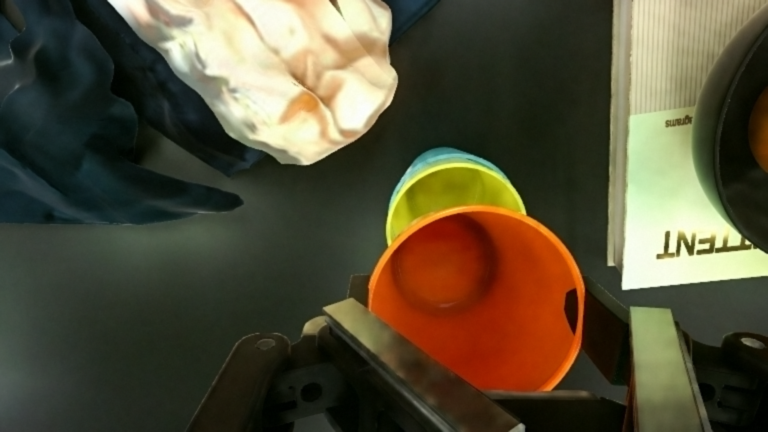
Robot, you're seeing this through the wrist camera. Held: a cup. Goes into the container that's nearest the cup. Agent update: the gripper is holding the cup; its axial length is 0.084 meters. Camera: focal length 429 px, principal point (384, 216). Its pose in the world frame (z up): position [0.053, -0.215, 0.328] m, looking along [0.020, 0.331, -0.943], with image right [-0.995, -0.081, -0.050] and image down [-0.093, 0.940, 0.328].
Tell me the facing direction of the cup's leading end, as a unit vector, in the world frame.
[0.03, 0.22, -0.98]
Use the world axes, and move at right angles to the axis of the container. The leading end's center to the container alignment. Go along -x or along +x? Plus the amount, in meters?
-x, 0.0064 m
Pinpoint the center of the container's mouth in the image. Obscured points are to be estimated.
(456, 232)
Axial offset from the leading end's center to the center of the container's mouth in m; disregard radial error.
0.0106 m
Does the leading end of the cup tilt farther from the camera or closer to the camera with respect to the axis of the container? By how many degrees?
Farther, 11.4 degrees
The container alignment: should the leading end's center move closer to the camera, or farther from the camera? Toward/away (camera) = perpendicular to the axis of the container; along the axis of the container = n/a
Closer
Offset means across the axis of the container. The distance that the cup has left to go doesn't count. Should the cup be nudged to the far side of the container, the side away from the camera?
No
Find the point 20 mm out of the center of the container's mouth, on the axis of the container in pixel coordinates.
(460, 246)
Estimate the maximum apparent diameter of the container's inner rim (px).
134 px
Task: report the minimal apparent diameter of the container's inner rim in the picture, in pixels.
123 px
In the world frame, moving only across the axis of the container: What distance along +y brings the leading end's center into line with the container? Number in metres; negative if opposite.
-0.0141
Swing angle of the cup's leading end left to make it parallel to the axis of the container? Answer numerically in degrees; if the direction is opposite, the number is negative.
-5.9
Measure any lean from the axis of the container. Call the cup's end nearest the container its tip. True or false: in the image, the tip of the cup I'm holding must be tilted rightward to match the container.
True
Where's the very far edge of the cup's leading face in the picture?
(454, 306)
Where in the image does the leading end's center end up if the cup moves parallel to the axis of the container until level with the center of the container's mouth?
(441, 254)
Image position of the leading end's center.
(442, 262)
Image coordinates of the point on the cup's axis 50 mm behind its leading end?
(458, 288)
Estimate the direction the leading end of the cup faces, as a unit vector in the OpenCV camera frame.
[0.00, -0.12, 0.99]
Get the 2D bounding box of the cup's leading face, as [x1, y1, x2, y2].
[394, 214, 490, 308]
